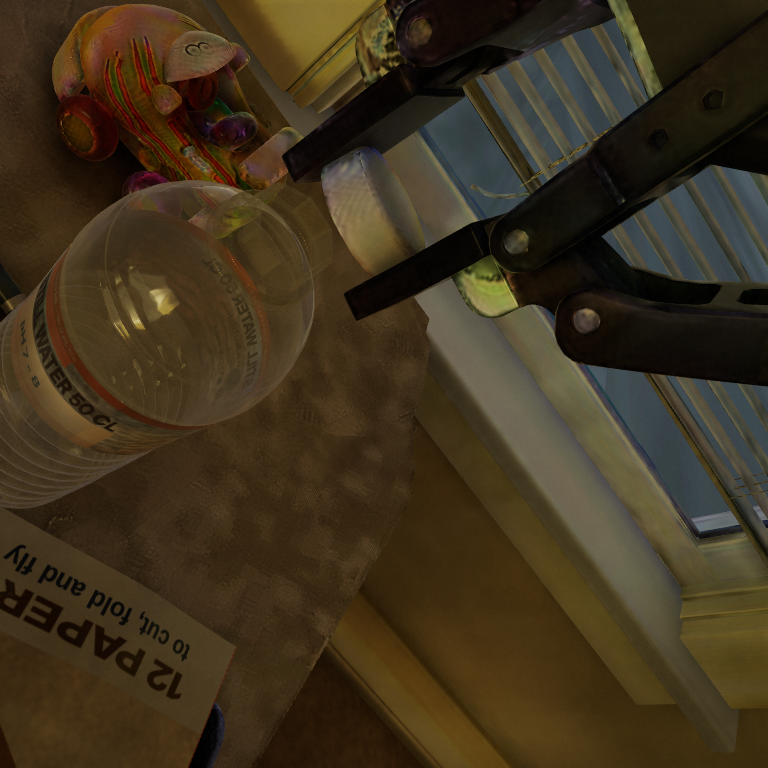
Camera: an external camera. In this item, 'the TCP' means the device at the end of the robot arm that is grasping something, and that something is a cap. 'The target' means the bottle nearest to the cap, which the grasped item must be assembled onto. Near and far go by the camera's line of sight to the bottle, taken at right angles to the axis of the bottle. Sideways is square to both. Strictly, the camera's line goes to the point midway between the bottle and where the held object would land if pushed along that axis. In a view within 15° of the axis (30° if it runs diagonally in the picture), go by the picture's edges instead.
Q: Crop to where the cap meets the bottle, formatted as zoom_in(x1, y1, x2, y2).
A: zoom_in(230, 120, 460, 350)
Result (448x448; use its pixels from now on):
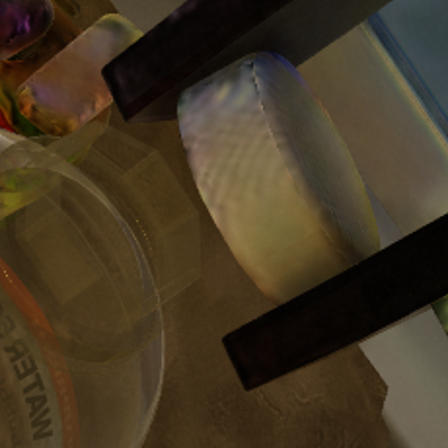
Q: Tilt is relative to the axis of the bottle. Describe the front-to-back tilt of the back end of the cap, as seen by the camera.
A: Leaning away from the camera
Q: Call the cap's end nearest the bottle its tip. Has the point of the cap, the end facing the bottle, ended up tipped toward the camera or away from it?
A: Toward the camera
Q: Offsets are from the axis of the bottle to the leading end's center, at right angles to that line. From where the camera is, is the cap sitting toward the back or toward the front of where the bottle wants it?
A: back
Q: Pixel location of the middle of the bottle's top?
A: (129, 212)
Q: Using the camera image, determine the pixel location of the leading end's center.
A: (245, 202)
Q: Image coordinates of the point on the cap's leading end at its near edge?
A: (217, 231)
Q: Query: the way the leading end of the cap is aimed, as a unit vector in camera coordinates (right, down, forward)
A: [-0.86, 0.38, 0.34]
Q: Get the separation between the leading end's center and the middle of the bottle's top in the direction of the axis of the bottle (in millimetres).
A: 12.0 mm
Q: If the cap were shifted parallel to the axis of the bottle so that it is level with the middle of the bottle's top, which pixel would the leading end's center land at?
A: (180, 246)
